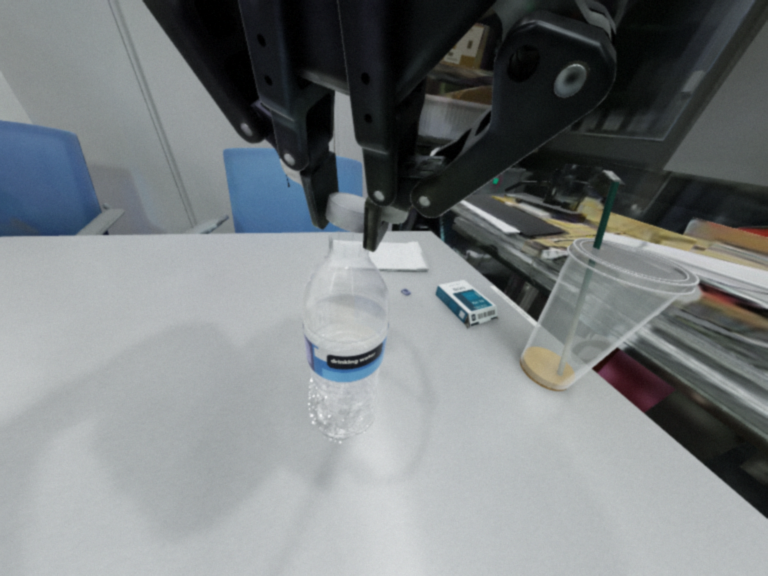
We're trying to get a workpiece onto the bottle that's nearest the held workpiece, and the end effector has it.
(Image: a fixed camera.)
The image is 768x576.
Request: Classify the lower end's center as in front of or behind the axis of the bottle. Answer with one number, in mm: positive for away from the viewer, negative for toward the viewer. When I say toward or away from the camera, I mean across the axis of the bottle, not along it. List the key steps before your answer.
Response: Lower end at x=351, y=222, bottle at x=349, y=237
Gap along the axis ≈ 8.3 mm
Pushed straight on, it lands at x=350, y=235
Its miss has a component of 2.0 px away from the viewer
Scale that way ≈ 0.66 px/mm
Offset = 2.0 / 0.66 = 3.0 mm
Answer: 3.0
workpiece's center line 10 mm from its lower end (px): x=354, y=205
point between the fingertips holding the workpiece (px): x=350, y=228
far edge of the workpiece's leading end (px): x=351, y=213
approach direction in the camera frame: [-0.11, 0.82, 0.56]
